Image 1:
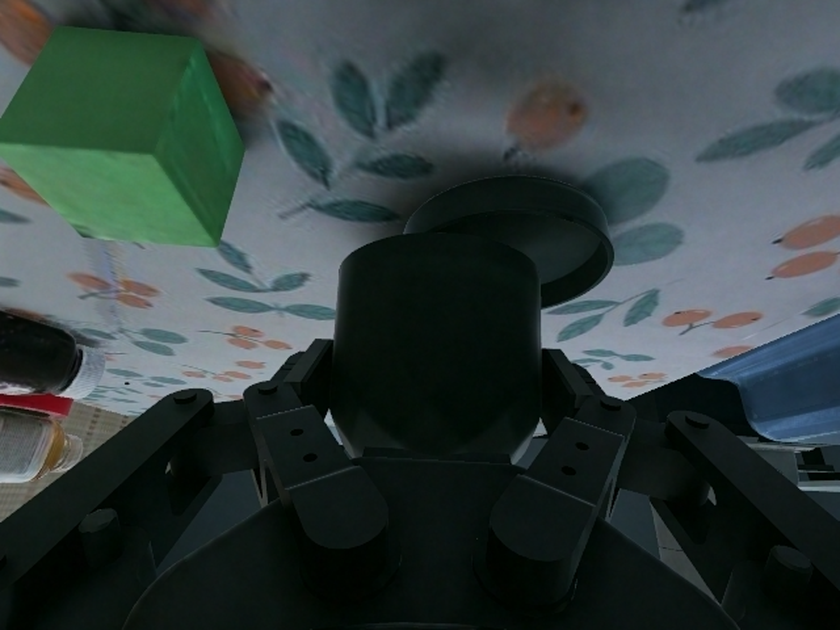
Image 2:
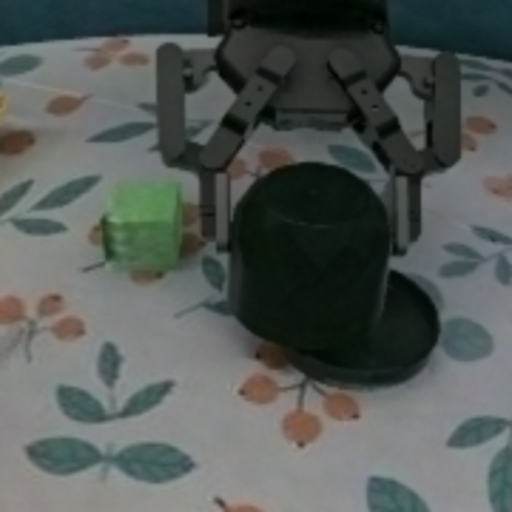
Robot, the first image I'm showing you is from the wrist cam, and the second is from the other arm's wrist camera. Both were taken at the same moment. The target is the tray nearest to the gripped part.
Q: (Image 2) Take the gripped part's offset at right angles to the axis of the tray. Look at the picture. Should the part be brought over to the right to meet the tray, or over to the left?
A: right
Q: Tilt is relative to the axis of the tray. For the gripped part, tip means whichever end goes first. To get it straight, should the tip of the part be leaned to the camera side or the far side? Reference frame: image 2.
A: Lean it 2° to the camera side.
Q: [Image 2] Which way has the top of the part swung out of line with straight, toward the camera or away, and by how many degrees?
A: Toward the camera, 2°
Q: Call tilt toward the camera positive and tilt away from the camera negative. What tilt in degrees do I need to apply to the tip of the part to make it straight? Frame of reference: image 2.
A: +2°
